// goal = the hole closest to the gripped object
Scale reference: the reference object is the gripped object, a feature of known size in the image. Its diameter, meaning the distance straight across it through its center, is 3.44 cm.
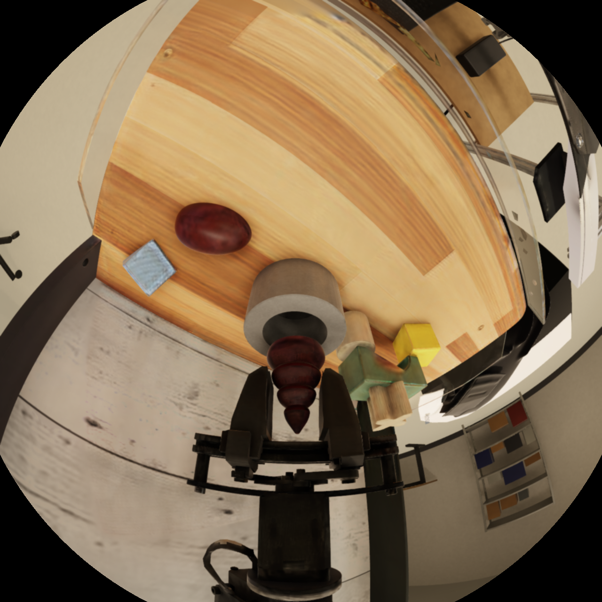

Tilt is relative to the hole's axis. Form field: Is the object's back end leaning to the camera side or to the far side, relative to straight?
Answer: The back end leans 4° to the far side.
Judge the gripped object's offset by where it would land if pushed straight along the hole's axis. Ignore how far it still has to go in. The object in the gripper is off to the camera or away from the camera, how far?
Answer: Away from the camera, 7.3 mm.
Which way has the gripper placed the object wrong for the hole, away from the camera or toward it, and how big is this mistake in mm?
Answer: Away from the camera, 7.3 mm.
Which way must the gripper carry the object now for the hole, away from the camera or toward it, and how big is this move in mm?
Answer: Toward the camera, 7.3 mm.
